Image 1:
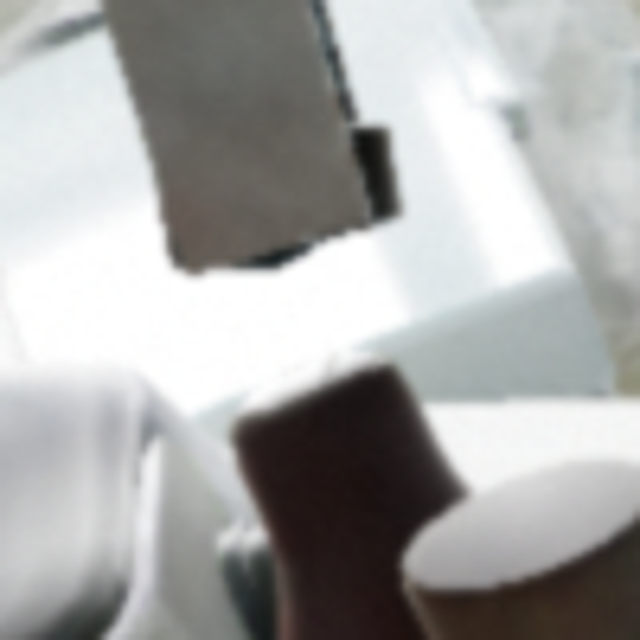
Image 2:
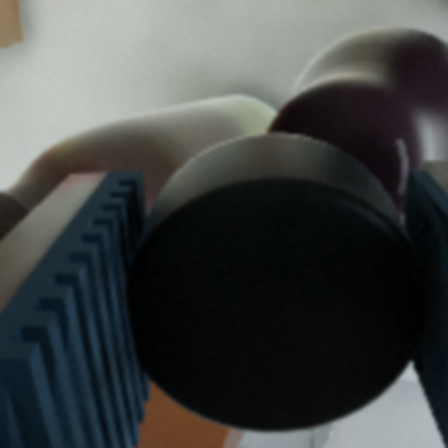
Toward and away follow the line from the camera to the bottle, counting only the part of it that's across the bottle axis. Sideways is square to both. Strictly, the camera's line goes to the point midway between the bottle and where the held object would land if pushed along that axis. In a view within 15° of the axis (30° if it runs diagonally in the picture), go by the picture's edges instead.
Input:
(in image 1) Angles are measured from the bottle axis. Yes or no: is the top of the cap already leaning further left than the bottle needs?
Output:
no
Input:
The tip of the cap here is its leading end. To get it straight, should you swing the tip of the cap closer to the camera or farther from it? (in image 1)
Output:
farther
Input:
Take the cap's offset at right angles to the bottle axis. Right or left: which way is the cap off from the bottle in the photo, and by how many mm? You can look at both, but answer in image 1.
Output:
Right, 6.1 mm
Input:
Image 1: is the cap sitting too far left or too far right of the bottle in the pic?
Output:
too far right
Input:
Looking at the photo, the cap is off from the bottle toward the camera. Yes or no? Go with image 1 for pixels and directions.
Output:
Yes
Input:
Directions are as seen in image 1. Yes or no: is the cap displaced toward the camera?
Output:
Yes
